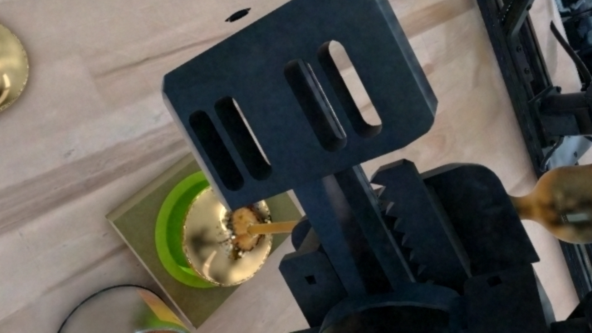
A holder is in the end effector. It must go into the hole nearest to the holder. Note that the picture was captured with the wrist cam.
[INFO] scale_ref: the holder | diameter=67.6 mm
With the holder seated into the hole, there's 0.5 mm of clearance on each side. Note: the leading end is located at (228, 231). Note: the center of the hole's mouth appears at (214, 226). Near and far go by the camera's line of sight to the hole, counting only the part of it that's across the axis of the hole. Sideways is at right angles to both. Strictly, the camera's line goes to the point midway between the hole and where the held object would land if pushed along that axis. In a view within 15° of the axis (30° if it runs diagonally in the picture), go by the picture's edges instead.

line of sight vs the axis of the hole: 23°
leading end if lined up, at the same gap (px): (226, 231)

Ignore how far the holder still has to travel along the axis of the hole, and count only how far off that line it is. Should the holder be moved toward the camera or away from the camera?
toward the camera

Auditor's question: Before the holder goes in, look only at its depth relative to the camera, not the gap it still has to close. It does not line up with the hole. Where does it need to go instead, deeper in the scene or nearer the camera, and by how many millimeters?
Nearer the camera, 1.5 mm

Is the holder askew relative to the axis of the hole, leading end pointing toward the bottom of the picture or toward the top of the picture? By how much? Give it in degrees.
12° down

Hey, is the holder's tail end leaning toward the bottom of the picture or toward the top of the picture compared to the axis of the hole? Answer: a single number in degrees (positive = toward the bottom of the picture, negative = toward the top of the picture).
-12
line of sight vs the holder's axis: 29°
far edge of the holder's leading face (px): (267, 247)
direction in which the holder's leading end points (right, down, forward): [-0.63, 0.27, 0.73]
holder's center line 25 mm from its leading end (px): (248, 230)
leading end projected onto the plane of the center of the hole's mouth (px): (216, 226)
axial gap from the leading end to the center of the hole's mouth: 22.3 mm
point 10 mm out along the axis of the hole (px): (219, 228)

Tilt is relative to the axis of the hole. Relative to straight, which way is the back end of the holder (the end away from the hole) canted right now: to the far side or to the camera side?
Far side

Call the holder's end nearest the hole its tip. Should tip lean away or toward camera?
away
